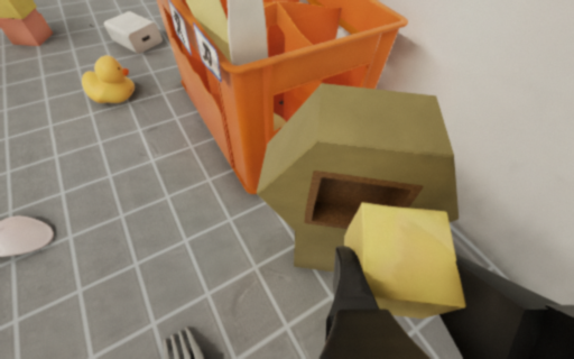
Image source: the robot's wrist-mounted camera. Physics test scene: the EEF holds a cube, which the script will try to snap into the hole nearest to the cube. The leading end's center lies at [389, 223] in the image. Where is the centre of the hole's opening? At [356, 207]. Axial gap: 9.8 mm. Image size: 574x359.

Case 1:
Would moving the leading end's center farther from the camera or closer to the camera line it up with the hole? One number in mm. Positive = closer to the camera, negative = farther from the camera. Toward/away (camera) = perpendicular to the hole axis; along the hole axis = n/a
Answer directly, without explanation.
-1.1
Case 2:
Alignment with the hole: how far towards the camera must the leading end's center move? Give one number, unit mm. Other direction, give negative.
-1.1
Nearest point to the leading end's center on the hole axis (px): [356, 225]
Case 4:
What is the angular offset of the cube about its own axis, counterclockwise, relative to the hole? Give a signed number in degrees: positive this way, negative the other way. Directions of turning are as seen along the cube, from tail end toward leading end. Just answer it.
0
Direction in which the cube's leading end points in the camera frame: [0.10, -0.84, 0.53]
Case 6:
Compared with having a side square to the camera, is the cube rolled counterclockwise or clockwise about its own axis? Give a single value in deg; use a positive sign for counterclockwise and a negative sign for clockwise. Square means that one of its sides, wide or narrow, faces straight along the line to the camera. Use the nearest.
-22
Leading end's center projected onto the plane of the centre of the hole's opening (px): [387, 204]
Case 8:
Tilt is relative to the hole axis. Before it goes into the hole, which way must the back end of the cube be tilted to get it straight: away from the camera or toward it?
The back end must be tilted 4° toward the camera.
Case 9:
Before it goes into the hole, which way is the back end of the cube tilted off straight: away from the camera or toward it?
The back end is tilted 4° away from the camera.
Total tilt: 4°
